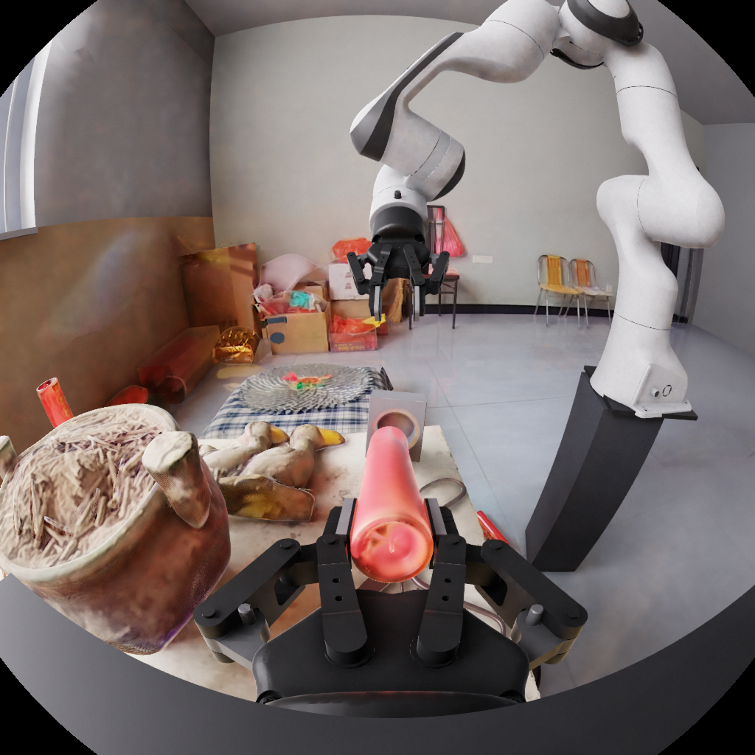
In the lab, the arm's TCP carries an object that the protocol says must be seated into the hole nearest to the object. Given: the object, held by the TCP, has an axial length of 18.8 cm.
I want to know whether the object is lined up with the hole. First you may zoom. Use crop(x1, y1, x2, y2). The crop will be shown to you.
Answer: crop(310, 380, 470, 540)
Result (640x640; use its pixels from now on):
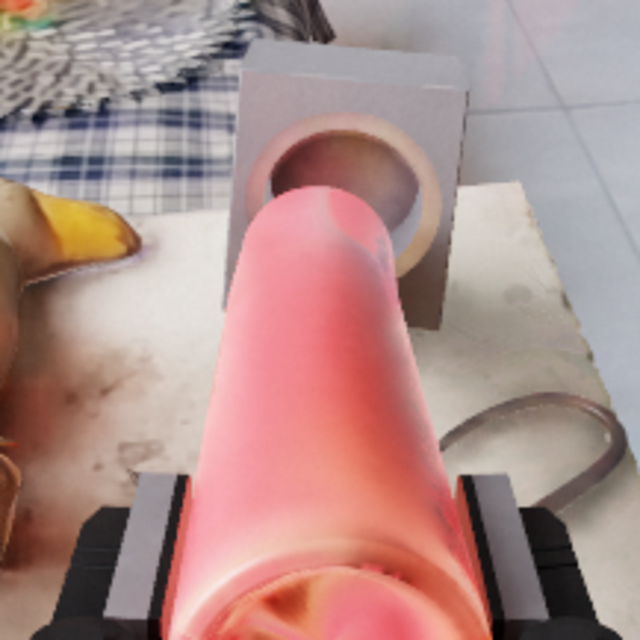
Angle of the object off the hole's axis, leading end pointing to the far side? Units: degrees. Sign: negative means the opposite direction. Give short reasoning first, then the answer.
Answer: Leading end at (317, 257)
50 mm back along its center line: (320, 316)
If it were straight, that would be at (307, 339)
The difference has a component of 23.5 px to the near side
At about 4.3 px/mm, that's 23.5 / 4.3 = 5.5 mm
Its back end leans asin(5.5 / 50) = 6° that way, so its leading end points to the far side
Answer: 6
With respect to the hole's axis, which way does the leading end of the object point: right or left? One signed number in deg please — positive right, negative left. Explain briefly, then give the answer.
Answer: Leading end at (317, 257)
50 mm back along its center line: (320, 316)
If it were straight, that would be at (307, 339)
The difference has a component of 11.0 px right
At about 4.75 px/mm, that's 11.0 / 4.75 = 2.3 mm
Its back end leans asin(2.3 / 50) = 3° that way, so its leading end points left
Answer: -3
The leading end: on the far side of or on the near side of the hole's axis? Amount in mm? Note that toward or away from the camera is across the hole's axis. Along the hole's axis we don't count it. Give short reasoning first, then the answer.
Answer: Leading end at (317, 257), hole at (343, 204)
Gap along the axis ≈ 4.4 mm
Pushed straight in, it lands at (318, 251)
Its miss has a component of 48.8 px to the far side
Scale that way ≈ 3.77 px/mm
Offset = 48.8 / 3.77 = 12.9 mm
Answer: far side, 12.9 mm
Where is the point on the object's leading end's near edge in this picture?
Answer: (323, 184)
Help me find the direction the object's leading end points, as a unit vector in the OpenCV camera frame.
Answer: [0.02, -0.05, 1.00]
